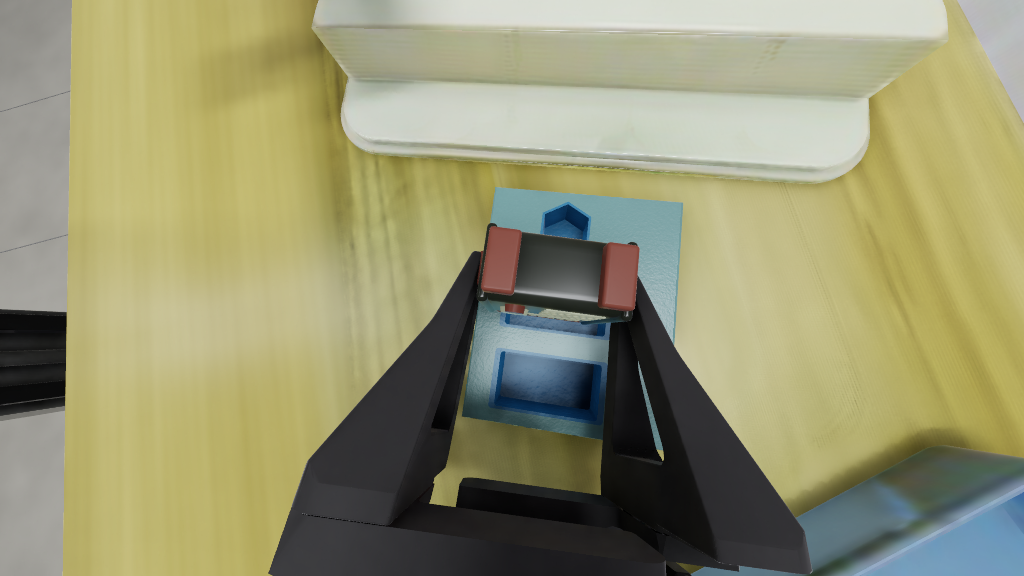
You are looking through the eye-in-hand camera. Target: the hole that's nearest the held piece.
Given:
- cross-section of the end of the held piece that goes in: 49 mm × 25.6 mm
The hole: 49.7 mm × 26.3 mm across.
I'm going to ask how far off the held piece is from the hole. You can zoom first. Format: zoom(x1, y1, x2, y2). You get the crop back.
zoom(420, 200, 660, 440)
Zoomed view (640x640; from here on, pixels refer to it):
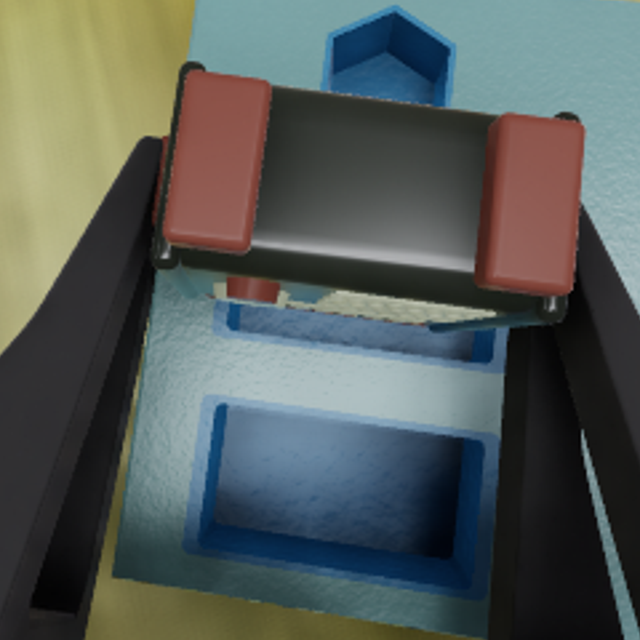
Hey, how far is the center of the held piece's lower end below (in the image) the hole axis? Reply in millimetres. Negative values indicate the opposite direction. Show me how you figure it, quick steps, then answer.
Leading end at (319, 248), hole at (364, 277)
Gap along the axis ≈ 2.4 mm
Pushed straight in, it lands at (319, 250)
Its miss has a component of 28.0 px up in the image
Scale that way ≈ 5.24 px/mm
Offset = 28.0 / 5.24 = 5.3 mm
Final answer: -5.3
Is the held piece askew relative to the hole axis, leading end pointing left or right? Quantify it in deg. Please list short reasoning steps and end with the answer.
Leading end at (319, 248)
50 mm back along its center line: (359, 201)
If it were straight, that would be at (317, 199)
The difference has a component of 41.7 px right
At about 7.85 px/mm, that's 41.7 / 7.85 = 5.3 mm
Its upper end leans asin(5.3 / 50) = 6° that way, so its leading end points left
Final answer: left, 6°
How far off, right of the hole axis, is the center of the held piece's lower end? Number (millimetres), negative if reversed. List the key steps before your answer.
Leading end at (319, 248), hole at (364, 277)
Gap along the axis ≈ 2.4 mm
Pushed straight in, it lands at (319, 250)
Its miss has a component of 44.3 px left
Scale that way ≈ 5.3 px/mm
Offset = 44.3 / 5.3 = 8.4 mm
Final answer: -8.4
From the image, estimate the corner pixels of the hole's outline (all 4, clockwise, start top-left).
(243, 194), (505, 224), (492, 365), (225, 330)
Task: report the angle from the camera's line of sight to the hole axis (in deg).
6°
